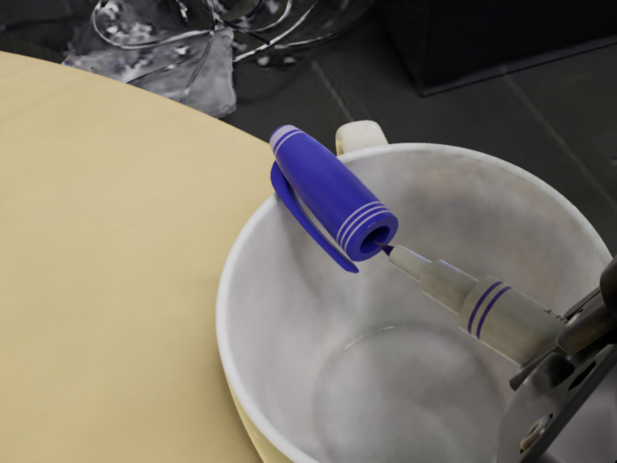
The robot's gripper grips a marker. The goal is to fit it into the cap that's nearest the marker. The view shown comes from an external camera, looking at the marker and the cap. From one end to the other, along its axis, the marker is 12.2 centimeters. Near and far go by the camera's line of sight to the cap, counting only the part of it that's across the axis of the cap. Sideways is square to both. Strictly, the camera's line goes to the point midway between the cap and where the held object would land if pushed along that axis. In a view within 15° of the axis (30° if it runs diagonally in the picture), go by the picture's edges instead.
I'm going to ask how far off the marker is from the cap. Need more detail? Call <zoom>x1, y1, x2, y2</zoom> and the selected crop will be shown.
<zoom>300, 180, 440, 320</zoom>
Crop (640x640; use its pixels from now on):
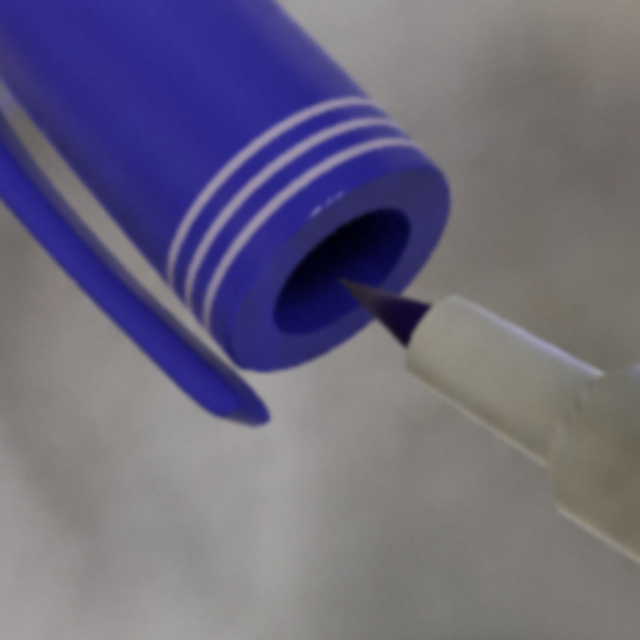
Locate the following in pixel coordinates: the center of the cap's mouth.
[341, 272]
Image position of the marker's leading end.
[334, 276]
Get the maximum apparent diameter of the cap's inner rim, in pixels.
171 px
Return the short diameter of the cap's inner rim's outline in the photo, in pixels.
73 px
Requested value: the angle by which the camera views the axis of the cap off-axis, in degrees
65 deg
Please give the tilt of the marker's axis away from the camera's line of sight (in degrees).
62 deg
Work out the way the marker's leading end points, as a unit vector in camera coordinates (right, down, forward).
[-0.71, -0.45, 0.54]
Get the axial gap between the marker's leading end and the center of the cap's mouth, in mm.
4 mm
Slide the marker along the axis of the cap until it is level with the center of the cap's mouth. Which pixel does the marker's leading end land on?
[291, 229]
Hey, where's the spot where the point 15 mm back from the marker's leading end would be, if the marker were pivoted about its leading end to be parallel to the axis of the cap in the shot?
[488, 446]
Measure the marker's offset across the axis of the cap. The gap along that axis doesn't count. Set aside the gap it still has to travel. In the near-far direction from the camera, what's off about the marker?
It's too near the camera.
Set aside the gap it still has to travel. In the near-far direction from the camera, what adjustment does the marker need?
Move it farther from the camera.
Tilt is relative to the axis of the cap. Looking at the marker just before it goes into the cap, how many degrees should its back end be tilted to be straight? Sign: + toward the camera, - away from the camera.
-4°
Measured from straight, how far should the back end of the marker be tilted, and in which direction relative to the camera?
4°, away from the camera
